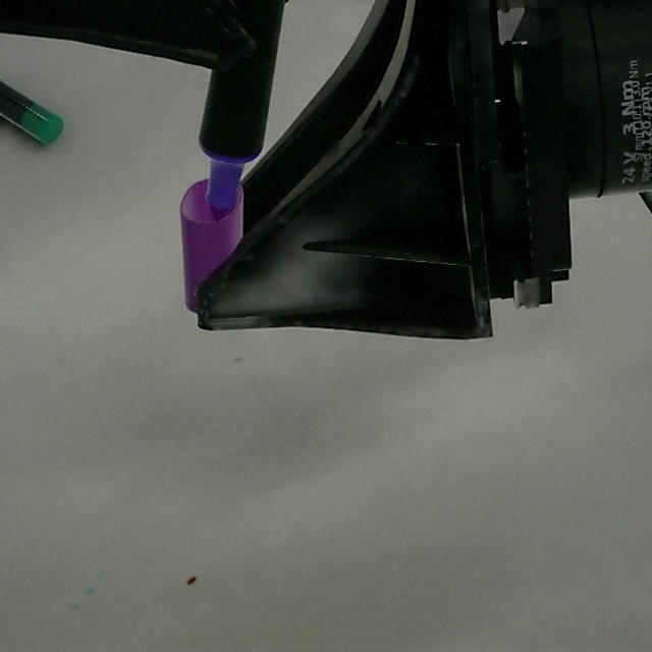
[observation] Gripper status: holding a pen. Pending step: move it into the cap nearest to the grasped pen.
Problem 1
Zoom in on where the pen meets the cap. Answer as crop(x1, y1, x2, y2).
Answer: crop(70, 140, 290, 360)
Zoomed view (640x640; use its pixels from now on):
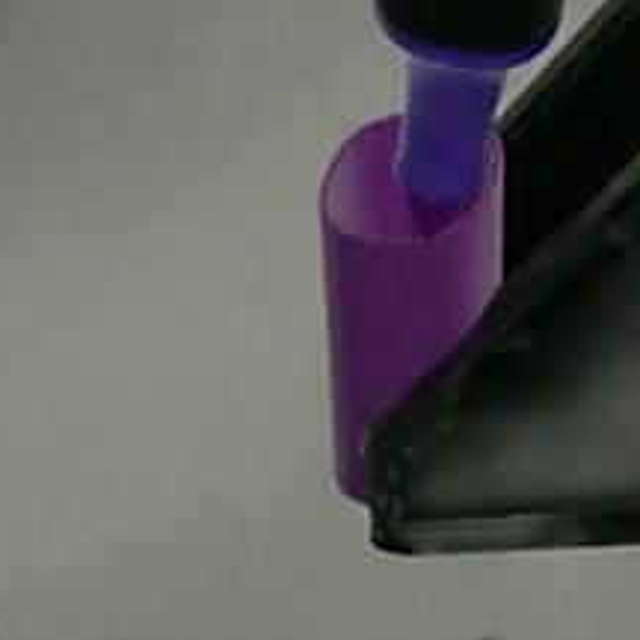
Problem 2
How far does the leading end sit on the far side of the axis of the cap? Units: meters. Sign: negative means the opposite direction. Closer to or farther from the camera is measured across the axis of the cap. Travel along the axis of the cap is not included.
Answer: -0.0173
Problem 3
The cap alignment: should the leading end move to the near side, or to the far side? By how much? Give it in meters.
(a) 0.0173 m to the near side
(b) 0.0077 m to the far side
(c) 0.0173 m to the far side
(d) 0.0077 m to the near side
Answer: c
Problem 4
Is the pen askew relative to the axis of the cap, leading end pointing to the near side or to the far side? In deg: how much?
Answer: 3.0° to the far side
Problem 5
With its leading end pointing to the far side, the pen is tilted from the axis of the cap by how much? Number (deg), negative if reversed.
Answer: 3.0
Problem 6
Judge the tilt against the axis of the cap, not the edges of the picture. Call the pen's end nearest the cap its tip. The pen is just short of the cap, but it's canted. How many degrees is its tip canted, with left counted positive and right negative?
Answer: +9.7°
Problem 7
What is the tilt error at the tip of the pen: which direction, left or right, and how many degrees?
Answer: Left, 9.7°
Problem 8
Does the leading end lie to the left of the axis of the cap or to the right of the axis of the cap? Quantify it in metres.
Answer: 0.0014 m right
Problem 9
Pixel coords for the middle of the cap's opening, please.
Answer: (411, 175)
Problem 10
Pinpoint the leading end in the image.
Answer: (427, 240)
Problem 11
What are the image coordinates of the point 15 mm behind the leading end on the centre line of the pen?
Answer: (451, 100)
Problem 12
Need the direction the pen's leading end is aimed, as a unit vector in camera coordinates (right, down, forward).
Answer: [-0.18, 0.82, 0.55]
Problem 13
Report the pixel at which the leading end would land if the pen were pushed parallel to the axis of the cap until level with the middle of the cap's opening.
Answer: (428, 262)
